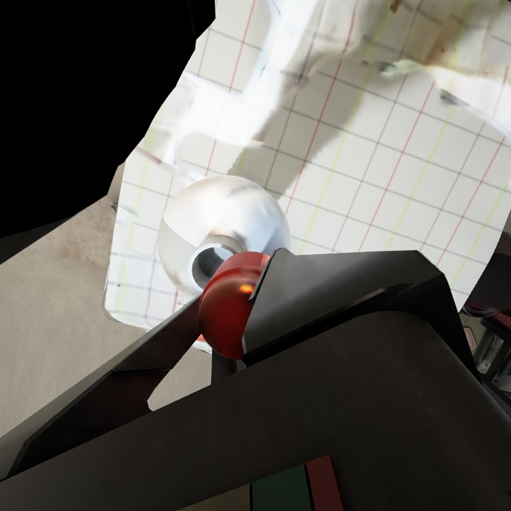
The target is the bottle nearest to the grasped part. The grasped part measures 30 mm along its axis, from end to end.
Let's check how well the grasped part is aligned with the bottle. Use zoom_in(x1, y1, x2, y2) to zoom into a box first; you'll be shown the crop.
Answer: zoom_in(170, 220, 350, 400)
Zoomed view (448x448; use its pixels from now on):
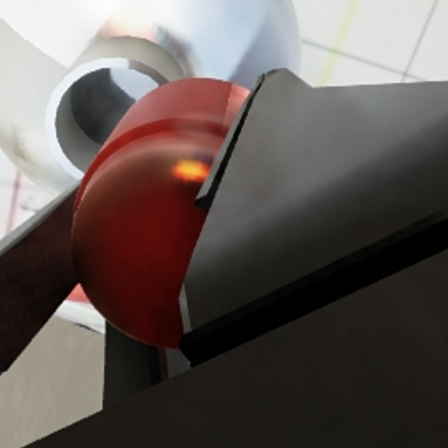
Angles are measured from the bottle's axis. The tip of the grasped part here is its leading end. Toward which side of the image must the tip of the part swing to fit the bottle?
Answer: Left
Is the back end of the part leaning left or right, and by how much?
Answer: Left, 5.9°
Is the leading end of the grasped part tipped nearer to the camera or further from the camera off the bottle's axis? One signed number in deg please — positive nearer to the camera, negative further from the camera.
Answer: -0.3
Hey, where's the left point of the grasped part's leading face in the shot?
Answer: (113, 147)
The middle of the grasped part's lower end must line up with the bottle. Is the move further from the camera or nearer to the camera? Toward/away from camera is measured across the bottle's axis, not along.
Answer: nearer
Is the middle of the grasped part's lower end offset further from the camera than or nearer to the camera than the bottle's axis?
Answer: further
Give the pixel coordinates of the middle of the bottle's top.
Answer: (116, 126)
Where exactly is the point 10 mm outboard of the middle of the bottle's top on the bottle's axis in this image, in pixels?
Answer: (108, 148)
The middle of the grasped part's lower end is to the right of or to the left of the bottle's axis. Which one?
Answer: right
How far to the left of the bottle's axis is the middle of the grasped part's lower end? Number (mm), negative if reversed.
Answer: -14.3
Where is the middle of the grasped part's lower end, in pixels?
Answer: (203, 164)
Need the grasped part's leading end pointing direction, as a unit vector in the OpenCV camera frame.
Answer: [0.09, -0.26, 0.96]
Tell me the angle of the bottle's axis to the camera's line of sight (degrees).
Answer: 20.2
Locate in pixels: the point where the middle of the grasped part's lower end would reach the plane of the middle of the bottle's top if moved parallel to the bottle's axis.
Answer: (203, 149)
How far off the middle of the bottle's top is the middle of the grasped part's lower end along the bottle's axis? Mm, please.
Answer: 6.3 mm
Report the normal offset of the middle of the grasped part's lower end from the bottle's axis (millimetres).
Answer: 14.4
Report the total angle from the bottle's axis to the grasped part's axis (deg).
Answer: 5.9
